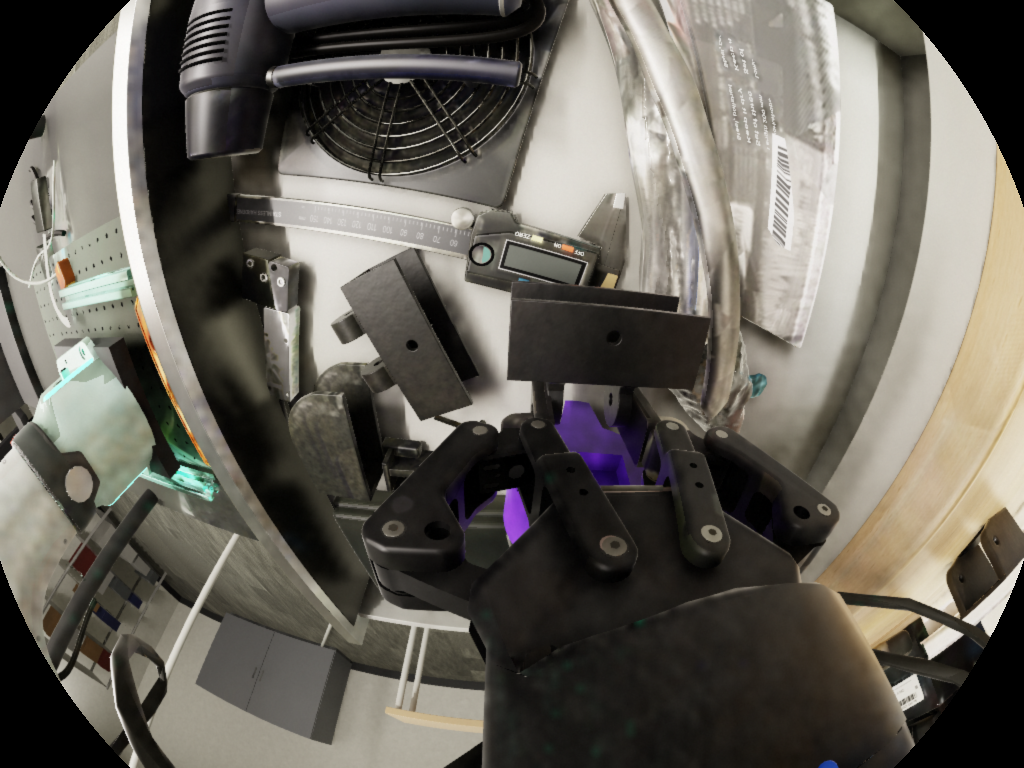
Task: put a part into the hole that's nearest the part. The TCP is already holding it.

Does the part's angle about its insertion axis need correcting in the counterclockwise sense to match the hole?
No.

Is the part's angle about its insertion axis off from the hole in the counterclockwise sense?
Yes.

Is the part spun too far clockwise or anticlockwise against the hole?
anticlockwise

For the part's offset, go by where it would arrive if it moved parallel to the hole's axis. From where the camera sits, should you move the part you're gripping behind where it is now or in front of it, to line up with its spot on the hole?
In front

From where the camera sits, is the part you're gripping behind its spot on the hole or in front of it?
Behind

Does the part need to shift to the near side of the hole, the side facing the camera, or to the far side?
near

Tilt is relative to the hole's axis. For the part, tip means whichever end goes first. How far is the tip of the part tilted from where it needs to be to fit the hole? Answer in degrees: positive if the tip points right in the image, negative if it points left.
+4°

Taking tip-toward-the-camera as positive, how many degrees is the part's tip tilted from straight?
3 degrees

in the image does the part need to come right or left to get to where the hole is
right

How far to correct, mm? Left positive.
-9.8 mm
